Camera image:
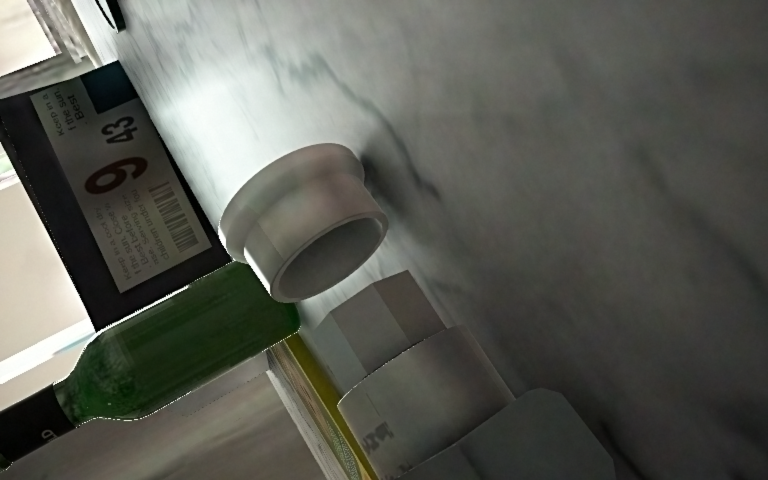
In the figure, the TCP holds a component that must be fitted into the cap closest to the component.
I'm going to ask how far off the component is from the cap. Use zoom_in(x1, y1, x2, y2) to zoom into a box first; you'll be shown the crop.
zoom_in(190, 130, 520, 460)
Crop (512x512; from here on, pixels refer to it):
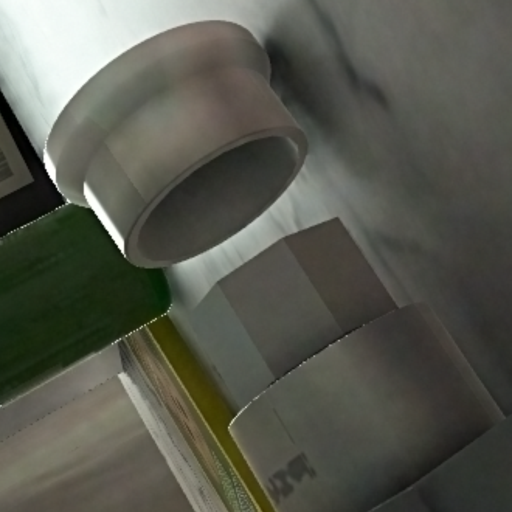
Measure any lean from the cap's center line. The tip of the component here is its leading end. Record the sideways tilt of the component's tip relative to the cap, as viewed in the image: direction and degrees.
Right, 3.1°
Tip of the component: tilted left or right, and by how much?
Right by 3.1°
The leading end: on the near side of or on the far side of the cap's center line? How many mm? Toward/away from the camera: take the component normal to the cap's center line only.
near side, 3.0 mm
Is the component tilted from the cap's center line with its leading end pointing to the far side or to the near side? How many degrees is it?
near side, 3.5°
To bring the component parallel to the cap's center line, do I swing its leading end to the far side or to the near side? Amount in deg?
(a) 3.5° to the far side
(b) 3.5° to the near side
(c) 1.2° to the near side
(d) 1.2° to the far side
a
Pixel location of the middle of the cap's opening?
(220, 200)
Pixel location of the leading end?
(270, 272)
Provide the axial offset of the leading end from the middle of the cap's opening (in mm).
13.1 mm
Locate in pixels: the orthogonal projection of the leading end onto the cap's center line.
(274, 277)
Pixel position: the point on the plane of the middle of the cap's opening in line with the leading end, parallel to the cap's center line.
(214, 193)
